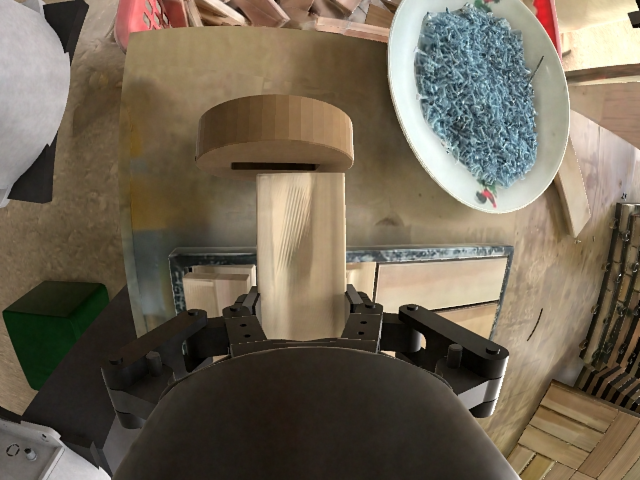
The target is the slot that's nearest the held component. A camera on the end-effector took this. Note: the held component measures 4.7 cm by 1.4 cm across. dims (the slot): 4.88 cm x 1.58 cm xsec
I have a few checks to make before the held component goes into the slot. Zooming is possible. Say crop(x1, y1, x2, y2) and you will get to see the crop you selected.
crop(170, 110, 440, 380)
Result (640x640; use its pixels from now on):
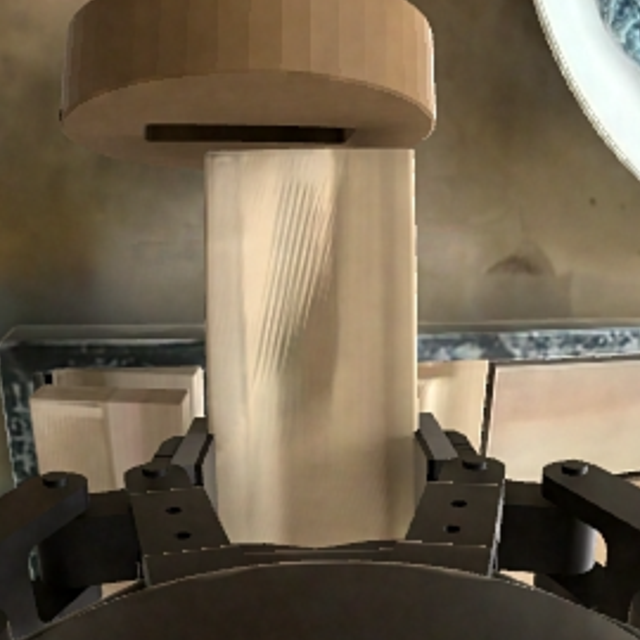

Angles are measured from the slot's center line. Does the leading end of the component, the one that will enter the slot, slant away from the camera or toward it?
toward

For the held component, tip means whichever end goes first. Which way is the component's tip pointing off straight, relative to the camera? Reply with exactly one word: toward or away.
toward

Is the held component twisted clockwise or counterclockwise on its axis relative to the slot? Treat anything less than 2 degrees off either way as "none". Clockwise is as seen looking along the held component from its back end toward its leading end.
counterclockwise

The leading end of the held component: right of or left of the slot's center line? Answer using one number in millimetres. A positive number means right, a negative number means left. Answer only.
14.2

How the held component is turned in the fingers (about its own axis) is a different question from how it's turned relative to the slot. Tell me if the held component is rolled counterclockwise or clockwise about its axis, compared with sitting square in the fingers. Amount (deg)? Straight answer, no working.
1 degree counterclockwise
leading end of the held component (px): x=309, y=154
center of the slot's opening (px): x=247, y=133
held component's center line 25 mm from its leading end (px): x=310, y=262
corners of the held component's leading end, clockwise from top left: x=203, y=151, x=414, y=147, x=407, y=159, x=212, y=162
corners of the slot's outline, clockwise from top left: x=139, y=124, x=357, y=127, x=344, y=144, x=144, y=141
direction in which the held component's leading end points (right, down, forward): [-0.02, -1.00, -0.01]
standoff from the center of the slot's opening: 5.1 mm
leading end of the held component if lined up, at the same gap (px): x=247, y=155
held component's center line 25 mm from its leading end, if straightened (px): x=310, y=262
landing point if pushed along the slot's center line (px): x=308, y=132
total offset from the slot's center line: 14.2 mm
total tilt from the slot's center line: 2 degrees
